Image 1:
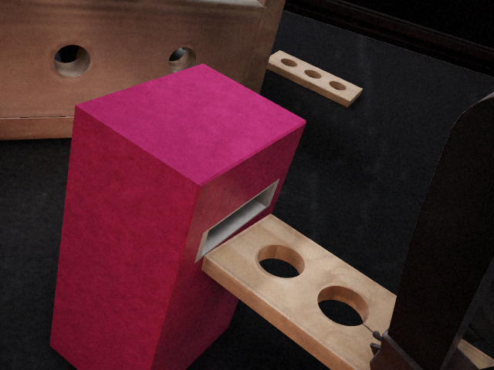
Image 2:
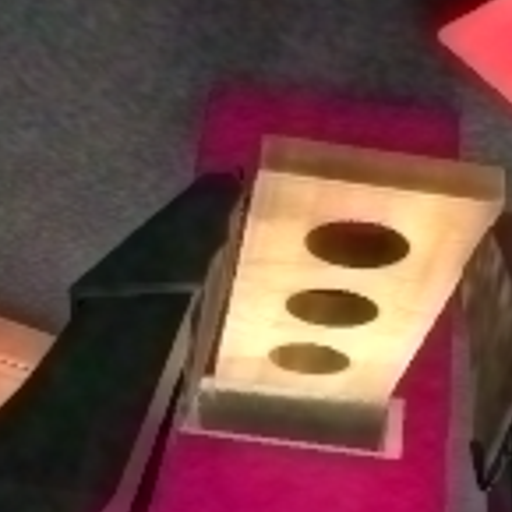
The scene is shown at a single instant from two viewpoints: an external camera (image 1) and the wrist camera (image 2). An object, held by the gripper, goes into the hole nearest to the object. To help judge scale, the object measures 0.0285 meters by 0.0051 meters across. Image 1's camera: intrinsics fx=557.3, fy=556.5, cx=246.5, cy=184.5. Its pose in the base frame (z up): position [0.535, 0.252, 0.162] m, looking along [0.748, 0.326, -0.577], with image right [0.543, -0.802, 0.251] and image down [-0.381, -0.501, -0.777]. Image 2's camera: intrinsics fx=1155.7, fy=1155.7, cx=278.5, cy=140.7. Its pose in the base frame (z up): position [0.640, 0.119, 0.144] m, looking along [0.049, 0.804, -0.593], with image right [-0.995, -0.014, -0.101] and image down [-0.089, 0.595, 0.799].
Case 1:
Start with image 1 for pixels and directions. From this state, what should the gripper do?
Swing the object's tail end 8° away from the viewer, pivoting on its leading end. Twist it 2° clockwise, as seen from its tail end. Move the object 5.4 mm toward the top of the picture and 2.8 mm toward the viewer. Then push it straight in.

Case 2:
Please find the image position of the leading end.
[237, 239]

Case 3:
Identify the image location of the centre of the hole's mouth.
[240, 217]

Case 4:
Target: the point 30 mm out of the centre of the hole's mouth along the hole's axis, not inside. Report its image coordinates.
[334, 279]

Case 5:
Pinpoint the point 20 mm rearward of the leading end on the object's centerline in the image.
[295, 280]

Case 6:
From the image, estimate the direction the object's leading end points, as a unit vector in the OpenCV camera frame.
[-0.75, -0.48, 0.45]

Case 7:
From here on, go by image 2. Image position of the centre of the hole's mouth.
[288, 414]

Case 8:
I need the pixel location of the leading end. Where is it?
[300, 376]

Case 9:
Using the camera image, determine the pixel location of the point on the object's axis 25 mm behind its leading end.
[324, 317]

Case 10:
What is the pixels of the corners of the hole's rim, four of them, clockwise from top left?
[194, 376], [389, 400], [385, 453], [185, 427]

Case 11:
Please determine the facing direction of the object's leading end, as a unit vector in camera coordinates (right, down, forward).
[-0.12, 0.52, 0.85]

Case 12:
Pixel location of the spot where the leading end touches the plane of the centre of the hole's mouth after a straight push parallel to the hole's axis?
[300, 381]

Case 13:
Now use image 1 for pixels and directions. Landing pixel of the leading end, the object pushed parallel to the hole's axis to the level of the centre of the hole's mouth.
[231, 236]
